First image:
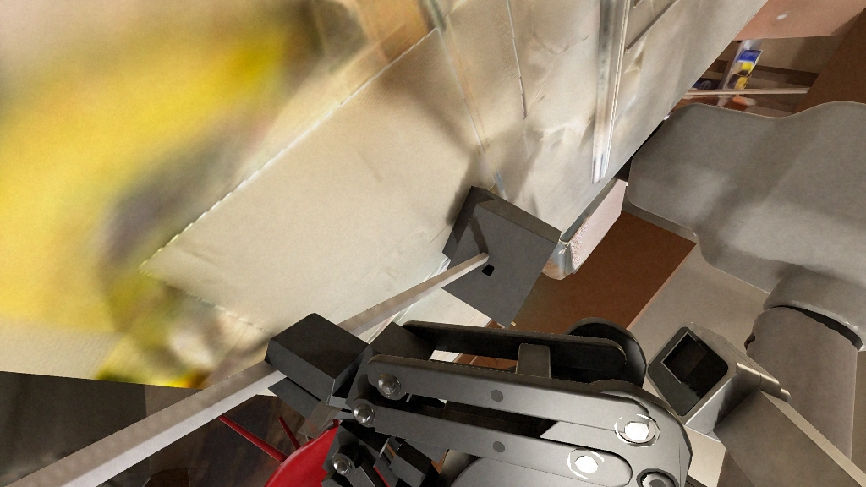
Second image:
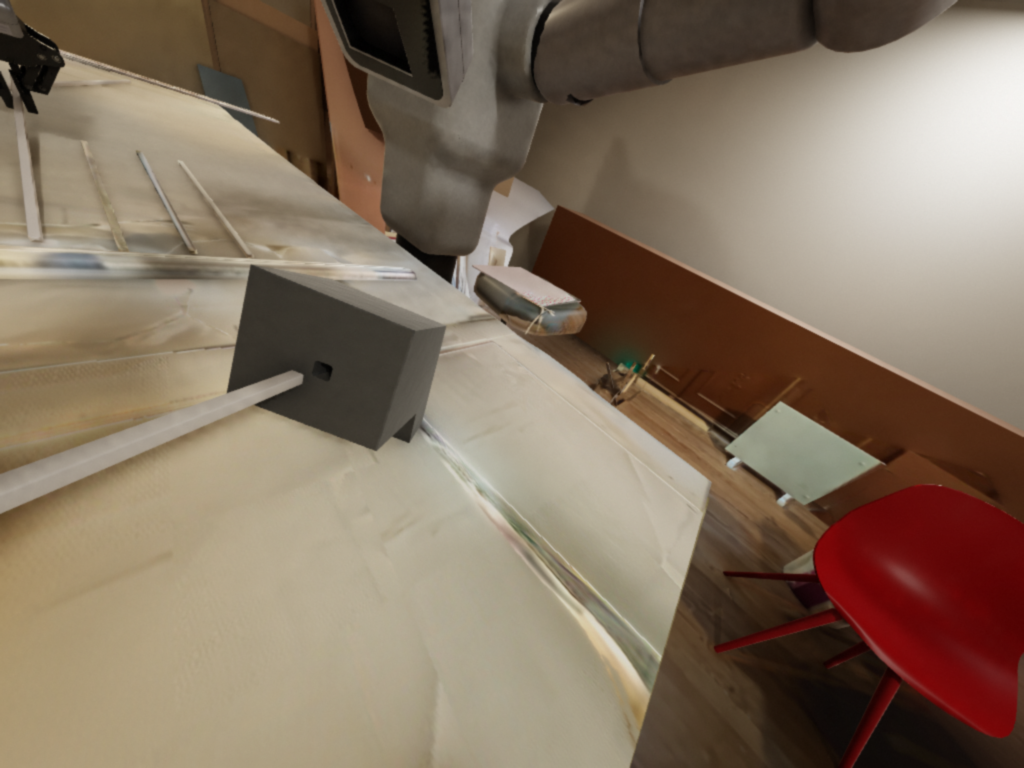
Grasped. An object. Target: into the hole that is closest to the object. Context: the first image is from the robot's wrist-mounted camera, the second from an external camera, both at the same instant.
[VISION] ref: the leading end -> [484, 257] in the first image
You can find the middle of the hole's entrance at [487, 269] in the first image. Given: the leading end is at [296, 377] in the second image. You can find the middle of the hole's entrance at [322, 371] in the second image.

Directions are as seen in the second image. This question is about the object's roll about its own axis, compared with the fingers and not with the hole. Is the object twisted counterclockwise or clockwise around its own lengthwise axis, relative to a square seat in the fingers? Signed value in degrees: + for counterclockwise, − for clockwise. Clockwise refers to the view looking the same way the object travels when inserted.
1
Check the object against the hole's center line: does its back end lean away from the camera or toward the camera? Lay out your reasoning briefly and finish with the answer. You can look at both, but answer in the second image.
If it were straight, the object would be seen about 39° from end-on
It's seen about 42° from end-on
Its back end leans 42 - 39 = 3° away from the camera, so its leading end points toward the camera
Answer: away
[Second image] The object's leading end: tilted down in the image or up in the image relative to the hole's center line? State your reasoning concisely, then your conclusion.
Leading end at [296, 377]
50 mm back along its center line: [150, 434]
If it were straight, that would be at [149, 419]
The difference has a component of 16.1 px down in the image
At about 4.23 px/mm, that's 16.1 / 4.23 = 3.8 mm
Its back end leans asin(3.8 / 50) = 4° that way, so its leading end points up in the image
Answer: up
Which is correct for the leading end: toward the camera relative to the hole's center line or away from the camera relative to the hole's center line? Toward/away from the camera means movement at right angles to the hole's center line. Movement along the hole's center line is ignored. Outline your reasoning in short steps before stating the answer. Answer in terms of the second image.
The second image: leading end at [296, 377], hole at [322, 371]
The first image: leading end at [484, 257], hole at [487, 269]
Let g be the gap along the axis, d the offset away from the second image's camera, and s the offset downward in the second image
s ≈ -0.5 mm
In the second image it looks 9.3 mm out along the axis: 0.58 g + 0.82 d = 9.3
In the first image it looks -4.3 mm out along the axis: 0.36 g - 0.54 d + 0.76 s = -4.3
Solving: g = 3.0 mm, d = 9.2 mm
Answer: away
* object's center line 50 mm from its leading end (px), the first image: [451, 274]
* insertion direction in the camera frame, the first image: [0.42, -0.18, 0.89]
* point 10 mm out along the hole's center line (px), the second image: [305, 375]
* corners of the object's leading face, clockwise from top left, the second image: [290, 369], [303, 374], [301, 384], [289, 380]
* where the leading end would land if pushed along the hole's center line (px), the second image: [301, 375]
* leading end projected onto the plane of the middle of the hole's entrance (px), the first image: [485, 256]
